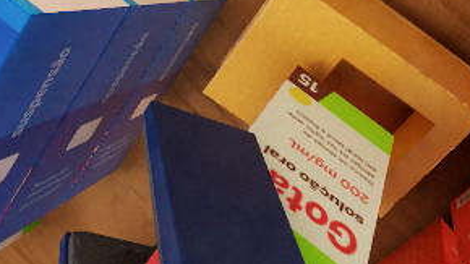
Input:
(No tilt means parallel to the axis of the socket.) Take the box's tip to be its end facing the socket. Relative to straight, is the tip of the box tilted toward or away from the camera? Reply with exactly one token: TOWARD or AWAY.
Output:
AWAY

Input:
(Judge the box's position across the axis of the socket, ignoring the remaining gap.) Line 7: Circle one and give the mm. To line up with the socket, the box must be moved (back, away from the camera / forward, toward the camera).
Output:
Back, away from the camera, 2 mm

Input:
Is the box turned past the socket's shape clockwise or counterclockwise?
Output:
counterclockwise

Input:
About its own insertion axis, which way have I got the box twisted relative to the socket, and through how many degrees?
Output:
Counterclockwise, through 2 degrees.

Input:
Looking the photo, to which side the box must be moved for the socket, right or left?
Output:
Right

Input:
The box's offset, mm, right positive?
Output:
-13 mm

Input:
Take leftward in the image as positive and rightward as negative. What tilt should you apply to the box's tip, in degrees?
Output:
5°

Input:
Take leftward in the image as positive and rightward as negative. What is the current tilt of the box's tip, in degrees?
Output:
-5°
